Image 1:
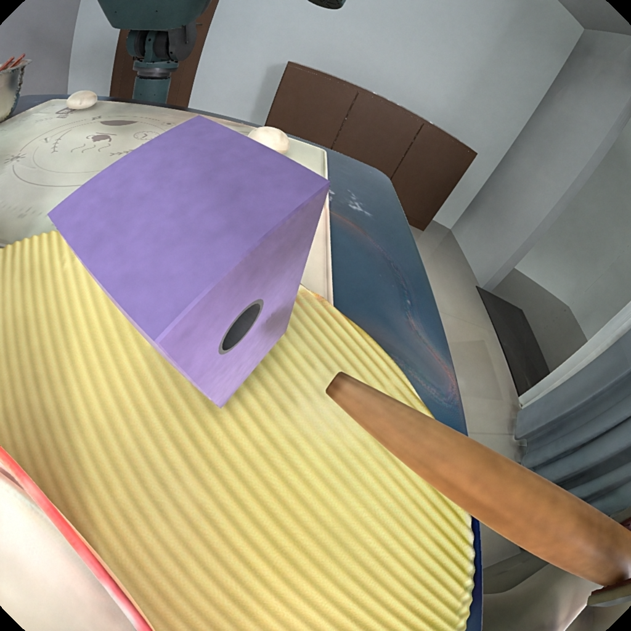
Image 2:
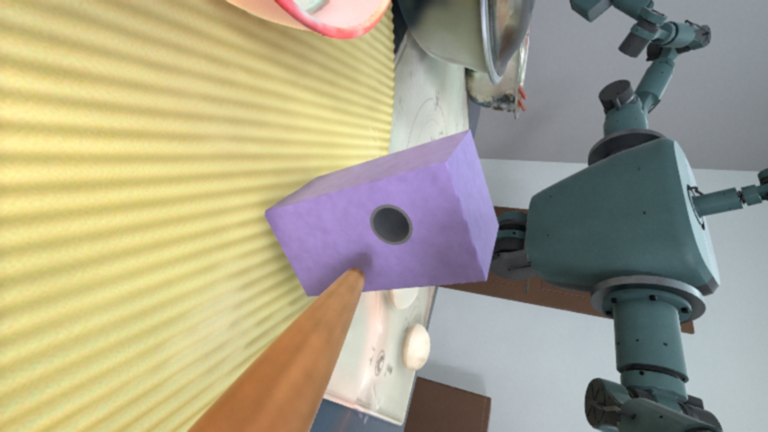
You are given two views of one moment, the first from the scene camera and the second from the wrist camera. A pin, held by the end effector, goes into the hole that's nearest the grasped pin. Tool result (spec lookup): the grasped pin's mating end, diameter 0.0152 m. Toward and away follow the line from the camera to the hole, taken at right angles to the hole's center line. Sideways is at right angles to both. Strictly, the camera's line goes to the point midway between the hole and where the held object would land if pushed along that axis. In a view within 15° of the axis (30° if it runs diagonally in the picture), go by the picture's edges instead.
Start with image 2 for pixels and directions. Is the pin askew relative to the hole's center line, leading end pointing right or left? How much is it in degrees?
left, 3°
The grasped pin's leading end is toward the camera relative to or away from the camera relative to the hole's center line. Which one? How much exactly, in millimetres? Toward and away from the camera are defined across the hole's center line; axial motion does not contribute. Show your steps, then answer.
Image 2: leading end at (356, 276), hole at (390, 225)
Image 1: leading end at (332, 381), hole at (241, 327)
Let g be the gap along the axis, d the offset away from image 2's camera, and s the offset to the right in image 2
s ≈ 1.4 mm
In image 2 it looks 23.1 mm out along the axis: 0.58 g + 0.81 d - 0.01 s = 23.1
In image 1 it looks 30.6 mm out along the axis: 0.96 g + 0.25 d - 0.09 s = 30.6
Solving: g = 30.2 mm, d = 6.9 mm
Final answer: away, 6.9 mm
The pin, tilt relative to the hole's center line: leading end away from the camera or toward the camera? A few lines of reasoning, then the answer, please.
If it were straight, the pin would be seen about 46° from end-on
It's seen about 39° from end-on
Its rear end leans 46 - 39 = 7° toward the camera, so its leading end points away from the camera
Final answer: away
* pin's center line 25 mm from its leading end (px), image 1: (399, 428)
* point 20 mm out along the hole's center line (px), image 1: (297, 370)
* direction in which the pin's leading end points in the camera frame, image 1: [-0.80, -0.56, 0.22]
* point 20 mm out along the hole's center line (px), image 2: (372, 248)
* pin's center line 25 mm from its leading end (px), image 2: (328, 319)
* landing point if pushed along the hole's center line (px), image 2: (385, 237)
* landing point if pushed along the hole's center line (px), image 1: (253, 321)
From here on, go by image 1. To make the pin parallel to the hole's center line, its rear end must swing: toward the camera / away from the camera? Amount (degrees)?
away, 8°
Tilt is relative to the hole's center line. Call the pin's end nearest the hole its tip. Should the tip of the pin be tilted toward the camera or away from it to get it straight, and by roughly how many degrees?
Toward the camera, 8°
